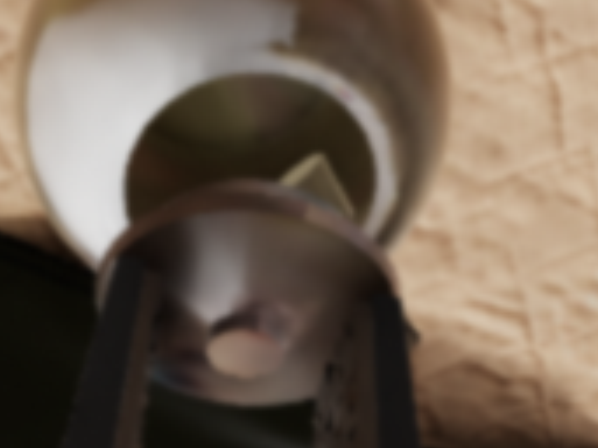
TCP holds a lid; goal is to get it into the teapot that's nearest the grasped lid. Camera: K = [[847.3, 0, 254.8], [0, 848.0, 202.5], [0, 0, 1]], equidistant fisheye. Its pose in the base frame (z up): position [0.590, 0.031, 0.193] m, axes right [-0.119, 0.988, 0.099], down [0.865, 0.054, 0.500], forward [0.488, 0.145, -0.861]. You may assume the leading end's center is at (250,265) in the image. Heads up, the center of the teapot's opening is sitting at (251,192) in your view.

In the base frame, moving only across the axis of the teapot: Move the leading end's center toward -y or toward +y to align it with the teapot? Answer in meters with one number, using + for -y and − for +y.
0.0007
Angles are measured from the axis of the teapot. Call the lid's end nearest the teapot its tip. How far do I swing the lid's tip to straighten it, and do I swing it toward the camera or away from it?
11°, away from the camera
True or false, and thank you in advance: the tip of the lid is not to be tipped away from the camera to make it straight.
False
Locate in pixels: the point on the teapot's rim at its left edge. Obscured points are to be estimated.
(125,214)
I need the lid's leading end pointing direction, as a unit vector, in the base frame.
[-0.23, 0.11, -0.97]
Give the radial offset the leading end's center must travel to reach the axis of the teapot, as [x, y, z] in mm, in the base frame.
[-10.4, -0.7, 0.0]
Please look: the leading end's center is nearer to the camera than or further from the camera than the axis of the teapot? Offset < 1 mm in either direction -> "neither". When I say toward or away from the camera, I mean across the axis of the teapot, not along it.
further
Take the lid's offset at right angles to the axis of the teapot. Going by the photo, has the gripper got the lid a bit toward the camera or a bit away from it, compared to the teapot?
A bit away from the camera, 10.3 mm.
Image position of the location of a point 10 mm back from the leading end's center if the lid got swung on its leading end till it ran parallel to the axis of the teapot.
(257,303)
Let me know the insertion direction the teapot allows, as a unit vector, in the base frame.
[0.00, 0.00, -1.00]
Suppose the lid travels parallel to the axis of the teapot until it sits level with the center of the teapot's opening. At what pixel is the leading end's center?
(247,249)
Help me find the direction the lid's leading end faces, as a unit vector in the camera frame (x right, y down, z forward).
[0.04, -0.67, 0.74]
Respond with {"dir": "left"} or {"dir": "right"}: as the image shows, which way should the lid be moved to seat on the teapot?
{"dir": "right"}
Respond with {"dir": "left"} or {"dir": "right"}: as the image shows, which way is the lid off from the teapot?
{"dir": "left"}
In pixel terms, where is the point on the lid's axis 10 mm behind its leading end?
(247,314)
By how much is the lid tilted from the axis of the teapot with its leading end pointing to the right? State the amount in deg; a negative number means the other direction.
10
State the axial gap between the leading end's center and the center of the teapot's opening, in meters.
0.0046 m
